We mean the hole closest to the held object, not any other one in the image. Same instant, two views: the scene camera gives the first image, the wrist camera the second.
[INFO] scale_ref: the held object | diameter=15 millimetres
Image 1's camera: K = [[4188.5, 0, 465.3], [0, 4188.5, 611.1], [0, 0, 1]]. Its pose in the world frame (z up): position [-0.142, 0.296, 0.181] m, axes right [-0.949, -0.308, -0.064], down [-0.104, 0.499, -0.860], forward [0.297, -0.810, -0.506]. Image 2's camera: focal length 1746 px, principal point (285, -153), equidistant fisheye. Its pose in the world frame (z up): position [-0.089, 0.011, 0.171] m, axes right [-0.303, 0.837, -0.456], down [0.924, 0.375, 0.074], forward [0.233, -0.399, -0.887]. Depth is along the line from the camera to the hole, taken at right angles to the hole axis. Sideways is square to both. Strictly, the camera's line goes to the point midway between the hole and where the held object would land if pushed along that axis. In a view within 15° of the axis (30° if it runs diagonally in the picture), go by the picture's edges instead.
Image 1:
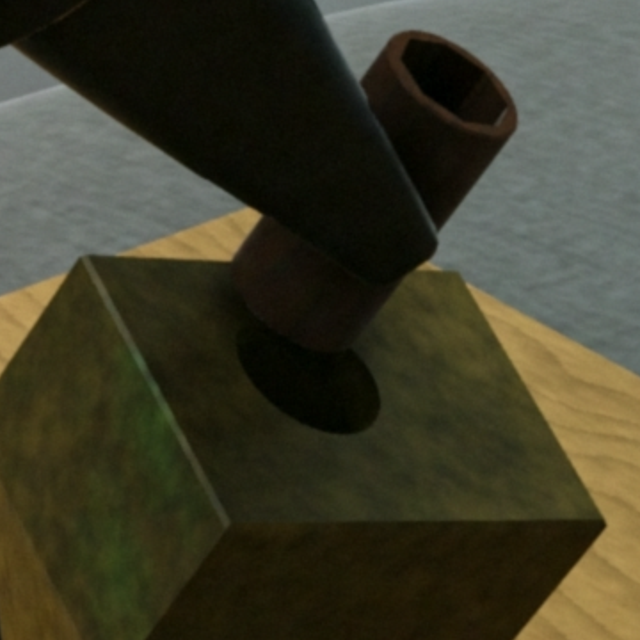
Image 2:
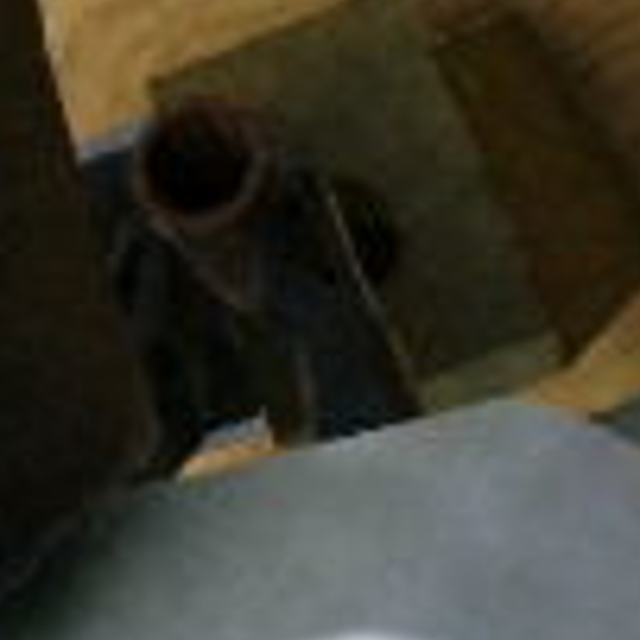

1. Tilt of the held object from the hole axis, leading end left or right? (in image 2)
Right
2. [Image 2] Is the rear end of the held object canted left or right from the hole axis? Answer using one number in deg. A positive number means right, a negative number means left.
-3
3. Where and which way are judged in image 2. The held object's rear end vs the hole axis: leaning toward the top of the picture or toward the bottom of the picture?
Up
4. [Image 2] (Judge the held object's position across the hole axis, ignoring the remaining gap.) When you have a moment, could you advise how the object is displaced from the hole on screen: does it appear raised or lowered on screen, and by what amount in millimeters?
Lowered, 1.8 mm
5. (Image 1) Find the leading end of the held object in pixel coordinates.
(294, 299)
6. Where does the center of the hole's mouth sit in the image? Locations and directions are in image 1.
(308, 372)
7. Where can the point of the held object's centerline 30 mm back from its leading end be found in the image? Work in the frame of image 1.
(454, 82)
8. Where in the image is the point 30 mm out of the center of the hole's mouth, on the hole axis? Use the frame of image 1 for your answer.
(462, 162)
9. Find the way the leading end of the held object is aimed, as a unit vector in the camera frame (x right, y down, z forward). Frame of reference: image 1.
[-0.54, 0.66, 0.53]
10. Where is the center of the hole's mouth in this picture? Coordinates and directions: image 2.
(334, 240)
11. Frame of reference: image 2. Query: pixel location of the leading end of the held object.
(268, 253)
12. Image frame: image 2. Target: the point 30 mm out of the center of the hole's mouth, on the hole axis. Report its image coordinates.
(286, 158)
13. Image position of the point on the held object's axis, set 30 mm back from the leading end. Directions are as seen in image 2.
(196, 161)
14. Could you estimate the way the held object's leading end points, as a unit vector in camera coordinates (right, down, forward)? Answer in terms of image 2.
[0.24, 0.52, 0.82]
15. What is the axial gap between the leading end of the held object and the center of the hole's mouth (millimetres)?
2.3 mm
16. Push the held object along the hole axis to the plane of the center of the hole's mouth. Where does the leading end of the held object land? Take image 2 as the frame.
(271, 258)
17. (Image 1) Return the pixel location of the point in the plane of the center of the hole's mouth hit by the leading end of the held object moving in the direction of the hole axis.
(283, 314)
